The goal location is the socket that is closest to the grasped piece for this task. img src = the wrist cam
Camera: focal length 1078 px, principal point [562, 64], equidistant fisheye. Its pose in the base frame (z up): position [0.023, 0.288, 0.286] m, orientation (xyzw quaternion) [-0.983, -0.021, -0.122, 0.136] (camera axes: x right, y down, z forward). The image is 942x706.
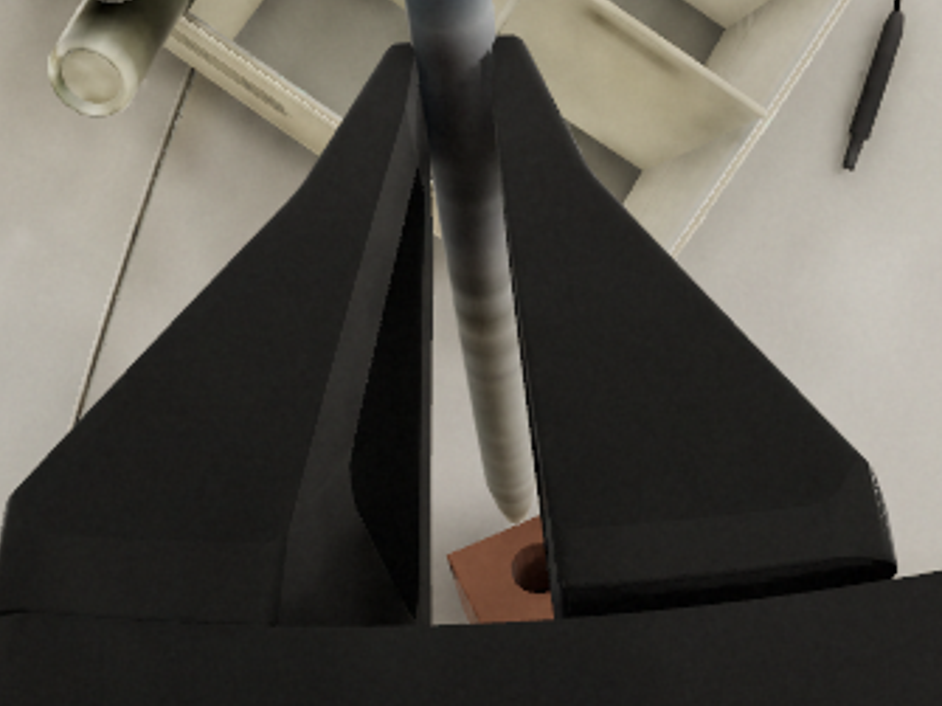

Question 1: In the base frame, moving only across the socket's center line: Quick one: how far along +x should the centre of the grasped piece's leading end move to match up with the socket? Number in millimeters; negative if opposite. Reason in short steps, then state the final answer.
Move right ≈ 3.1 mm, along [0.97, 0.14, 0.19]
Move farther from the camera ≈ 1.8 mm, along [-0.01, 0.83, -0.56]
x: 3.1 × 0.97 + 1.8 × -0.01 = 3.0 mm
Final answer: +3.0
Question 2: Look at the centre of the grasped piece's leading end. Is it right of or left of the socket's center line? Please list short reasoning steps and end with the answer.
Leading end at [516, 512], socket at [538, 568]
Gap along the axis ≈ 36.5 mm
Pushed straight in, it lands at [526, 577]
Its miss has a component of 13.7 px left
Scale that way ≈ 4.36 px/mm
Offset = 13.7 / 4.36 = 3.1 mm
Final answer: left
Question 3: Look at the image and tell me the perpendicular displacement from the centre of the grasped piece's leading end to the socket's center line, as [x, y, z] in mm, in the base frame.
[3.0, 2.0, -0.4]
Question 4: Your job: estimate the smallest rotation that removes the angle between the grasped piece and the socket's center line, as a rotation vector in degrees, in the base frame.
[0, 0, 0]
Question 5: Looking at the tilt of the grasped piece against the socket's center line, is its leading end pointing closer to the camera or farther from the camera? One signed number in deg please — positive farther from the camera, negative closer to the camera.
0
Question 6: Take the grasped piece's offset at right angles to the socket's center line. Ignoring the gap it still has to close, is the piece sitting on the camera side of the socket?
Yes
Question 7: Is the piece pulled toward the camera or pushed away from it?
pulled
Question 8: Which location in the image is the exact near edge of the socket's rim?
[542, 593]
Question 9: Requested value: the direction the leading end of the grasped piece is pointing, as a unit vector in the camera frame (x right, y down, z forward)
[0.02, 0.75, 0.66]
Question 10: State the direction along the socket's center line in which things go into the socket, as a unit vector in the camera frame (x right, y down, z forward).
[0.03, 0.75, 0.66]
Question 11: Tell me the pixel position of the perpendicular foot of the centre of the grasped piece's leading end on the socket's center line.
[530, 502]
